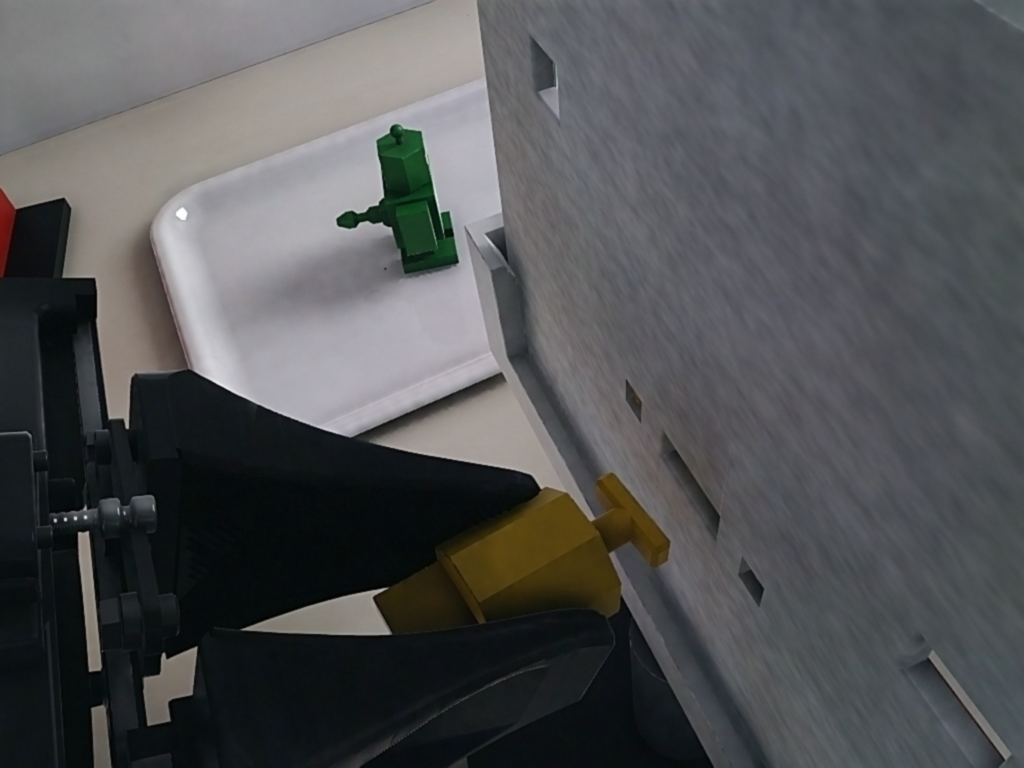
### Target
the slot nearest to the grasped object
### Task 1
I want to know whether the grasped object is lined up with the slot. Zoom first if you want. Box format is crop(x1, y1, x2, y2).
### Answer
crop(250, 248, 770, 768)
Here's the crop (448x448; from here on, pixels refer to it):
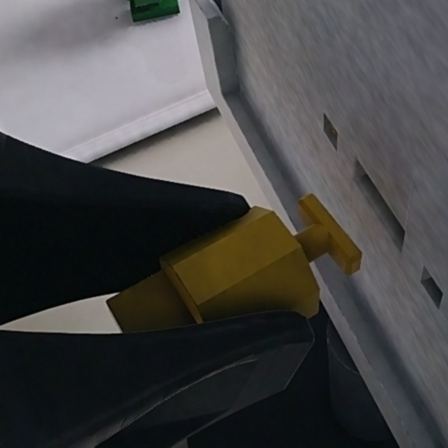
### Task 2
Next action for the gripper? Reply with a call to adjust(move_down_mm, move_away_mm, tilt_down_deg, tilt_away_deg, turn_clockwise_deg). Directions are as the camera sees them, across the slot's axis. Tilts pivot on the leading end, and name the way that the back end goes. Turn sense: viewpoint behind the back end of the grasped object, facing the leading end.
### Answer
adjust(-2.0, -3.3, -7, 6, -1)
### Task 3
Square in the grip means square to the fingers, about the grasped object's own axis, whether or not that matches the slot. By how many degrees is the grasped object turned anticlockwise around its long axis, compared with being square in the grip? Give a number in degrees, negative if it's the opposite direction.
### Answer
-1.5
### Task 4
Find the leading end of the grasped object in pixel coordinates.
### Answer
(337, 228)
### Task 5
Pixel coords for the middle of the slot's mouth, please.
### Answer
(376, 203)
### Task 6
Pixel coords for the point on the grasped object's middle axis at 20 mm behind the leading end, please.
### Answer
(262, 271)
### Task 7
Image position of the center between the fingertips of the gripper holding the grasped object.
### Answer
(257, 286)
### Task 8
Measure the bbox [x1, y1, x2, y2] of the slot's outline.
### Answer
[353, 157, 403, 251]
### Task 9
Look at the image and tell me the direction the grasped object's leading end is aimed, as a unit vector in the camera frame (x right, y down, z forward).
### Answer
[0.86, -0.43, 0.30]
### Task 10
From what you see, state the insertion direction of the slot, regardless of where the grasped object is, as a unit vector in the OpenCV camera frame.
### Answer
[0.92, -0.34, 0.18]
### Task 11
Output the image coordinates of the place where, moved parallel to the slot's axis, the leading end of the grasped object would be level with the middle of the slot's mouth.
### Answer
(376, 213)
